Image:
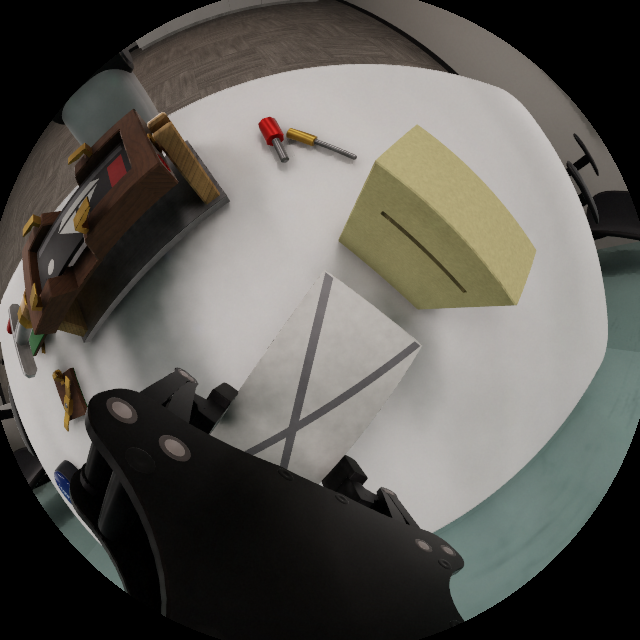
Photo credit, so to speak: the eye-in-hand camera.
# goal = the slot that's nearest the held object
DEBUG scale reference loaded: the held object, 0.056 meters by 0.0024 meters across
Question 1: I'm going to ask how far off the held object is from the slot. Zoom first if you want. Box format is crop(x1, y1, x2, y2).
crop(160, 110, 550, 500)
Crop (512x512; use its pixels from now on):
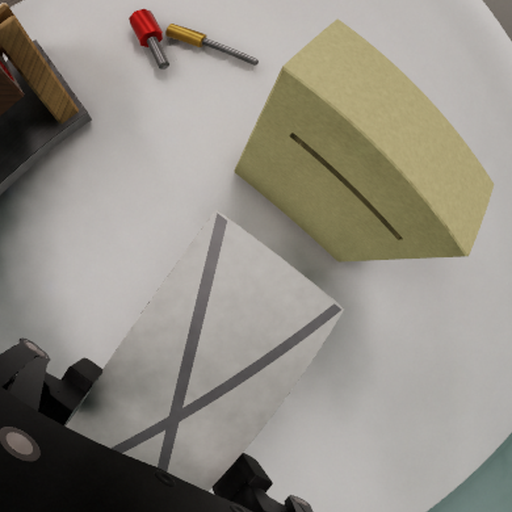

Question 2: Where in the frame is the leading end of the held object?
[284, 261]

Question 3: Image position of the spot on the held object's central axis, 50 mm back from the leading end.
[196, 387]

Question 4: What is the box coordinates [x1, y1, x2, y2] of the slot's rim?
[288, 131, 403, 240]

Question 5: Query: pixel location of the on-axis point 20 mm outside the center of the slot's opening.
[321, 228]

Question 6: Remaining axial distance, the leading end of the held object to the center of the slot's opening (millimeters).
37.2 mm

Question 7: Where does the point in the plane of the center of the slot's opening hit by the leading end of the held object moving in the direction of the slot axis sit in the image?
[343, 181]

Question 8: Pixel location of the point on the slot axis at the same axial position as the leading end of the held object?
[292, 267]

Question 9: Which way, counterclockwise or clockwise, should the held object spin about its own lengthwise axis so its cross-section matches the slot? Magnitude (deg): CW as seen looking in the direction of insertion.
Counterclockwise, 1°

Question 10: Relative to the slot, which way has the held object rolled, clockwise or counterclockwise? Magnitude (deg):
Clockwise, 1°

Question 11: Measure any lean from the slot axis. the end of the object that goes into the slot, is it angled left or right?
left

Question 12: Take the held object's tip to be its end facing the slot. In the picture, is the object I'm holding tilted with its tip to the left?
Yes

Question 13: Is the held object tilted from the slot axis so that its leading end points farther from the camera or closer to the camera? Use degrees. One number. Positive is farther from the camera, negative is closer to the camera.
3

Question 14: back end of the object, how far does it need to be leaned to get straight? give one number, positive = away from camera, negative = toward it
+3°
